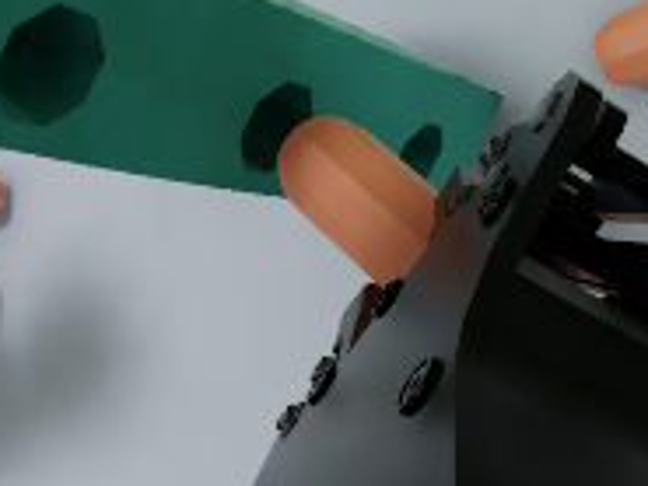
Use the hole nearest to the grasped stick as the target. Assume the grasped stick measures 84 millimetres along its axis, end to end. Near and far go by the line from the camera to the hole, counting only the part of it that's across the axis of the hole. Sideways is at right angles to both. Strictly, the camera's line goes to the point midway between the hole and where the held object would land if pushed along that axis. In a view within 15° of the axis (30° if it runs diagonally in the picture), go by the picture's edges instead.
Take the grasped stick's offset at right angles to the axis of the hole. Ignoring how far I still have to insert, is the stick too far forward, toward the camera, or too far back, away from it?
It's too far forward.

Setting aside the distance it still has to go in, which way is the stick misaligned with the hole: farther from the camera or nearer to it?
Nearer

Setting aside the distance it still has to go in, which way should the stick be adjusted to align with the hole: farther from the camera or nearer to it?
Farther

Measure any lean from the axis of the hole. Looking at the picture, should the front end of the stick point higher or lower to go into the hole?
lower
